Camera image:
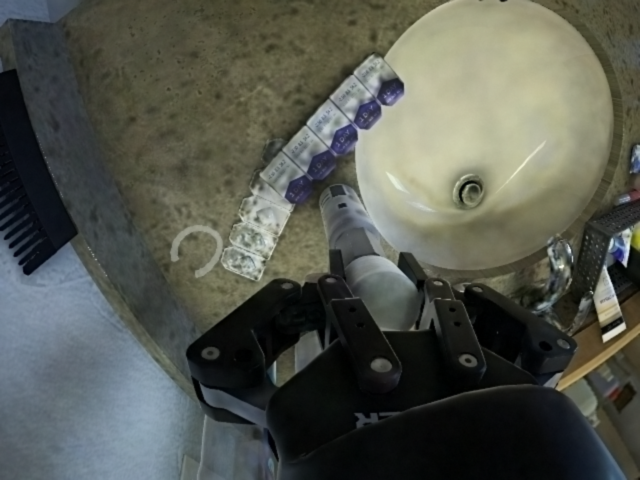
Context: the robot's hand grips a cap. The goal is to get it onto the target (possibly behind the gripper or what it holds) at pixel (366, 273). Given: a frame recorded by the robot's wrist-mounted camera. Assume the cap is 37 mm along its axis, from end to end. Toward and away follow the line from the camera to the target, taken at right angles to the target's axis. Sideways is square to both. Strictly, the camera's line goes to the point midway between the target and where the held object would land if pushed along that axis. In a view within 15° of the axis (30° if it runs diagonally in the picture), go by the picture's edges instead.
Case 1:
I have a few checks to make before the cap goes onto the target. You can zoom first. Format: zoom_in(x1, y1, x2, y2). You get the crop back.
zoom_in(270, 210, 430, 370)
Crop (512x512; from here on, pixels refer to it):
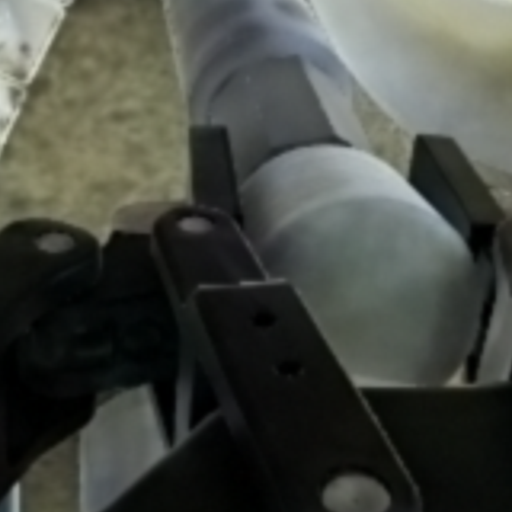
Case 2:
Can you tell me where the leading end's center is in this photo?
[322, 240]
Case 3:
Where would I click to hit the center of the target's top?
[309, 204]
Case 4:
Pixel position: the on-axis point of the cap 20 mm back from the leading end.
[341, 278]
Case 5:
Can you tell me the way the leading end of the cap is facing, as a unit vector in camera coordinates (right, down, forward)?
[0.01, -0.14, 0.99]
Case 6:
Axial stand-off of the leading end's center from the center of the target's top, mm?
13.8 mm
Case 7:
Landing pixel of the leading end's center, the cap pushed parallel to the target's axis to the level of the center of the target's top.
[305, 195]
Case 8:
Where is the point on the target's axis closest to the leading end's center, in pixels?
[326, 249]
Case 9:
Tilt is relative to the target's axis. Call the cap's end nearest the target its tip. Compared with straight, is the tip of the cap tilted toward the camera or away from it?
The tip is tilted 21° away from the camera.
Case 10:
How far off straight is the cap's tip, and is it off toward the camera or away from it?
21°, away from the camera
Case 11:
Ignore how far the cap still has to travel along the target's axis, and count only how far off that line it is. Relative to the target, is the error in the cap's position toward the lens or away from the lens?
Toward the lens
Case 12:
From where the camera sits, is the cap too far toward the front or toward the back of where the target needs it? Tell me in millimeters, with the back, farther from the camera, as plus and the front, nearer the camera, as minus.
-2.3 mm
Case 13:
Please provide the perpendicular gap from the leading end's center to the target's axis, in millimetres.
2.3
